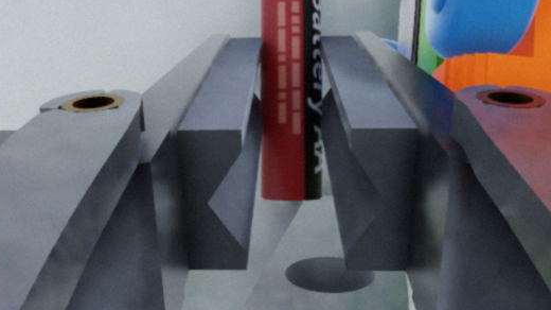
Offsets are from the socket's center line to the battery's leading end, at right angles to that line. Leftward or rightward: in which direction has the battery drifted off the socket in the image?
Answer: Leftward
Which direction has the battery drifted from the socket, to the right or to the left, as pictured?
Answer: It has drifted to the left.
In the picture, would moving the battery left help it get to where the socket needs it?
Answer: No
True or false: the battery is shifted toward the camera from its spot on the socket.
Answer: False
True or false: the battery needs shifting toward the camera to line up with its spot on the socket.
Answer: True
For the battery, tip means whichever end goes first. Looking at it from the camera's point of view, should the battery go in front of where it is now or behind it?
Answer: front
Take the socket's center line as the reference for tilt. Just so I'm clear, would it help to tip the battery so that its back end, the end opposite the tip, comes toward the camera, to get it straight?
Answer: Yes
